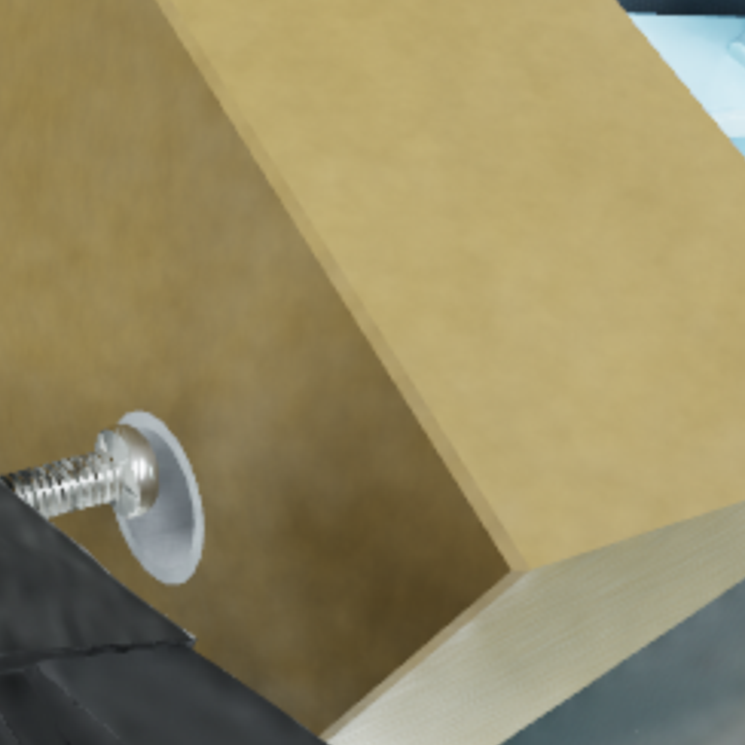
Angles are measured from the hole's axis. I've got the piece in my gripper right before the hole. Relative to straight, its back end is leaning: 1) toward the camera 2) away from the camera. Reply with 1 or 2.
2
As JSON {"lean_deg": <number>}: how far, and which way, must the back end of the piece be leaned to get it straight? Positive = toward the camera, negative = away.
{"lean_deg": 4}
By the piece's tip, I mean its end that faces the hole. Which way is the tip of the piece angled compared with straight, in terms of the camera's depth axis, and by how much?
Toward the camera, 4°
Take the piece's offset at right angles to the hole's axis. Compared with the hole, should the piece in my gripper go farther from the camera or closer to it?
It should go farther from the camera.
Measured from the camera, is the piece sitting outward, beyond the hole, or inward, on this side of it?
Inward
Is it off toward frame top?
Yes
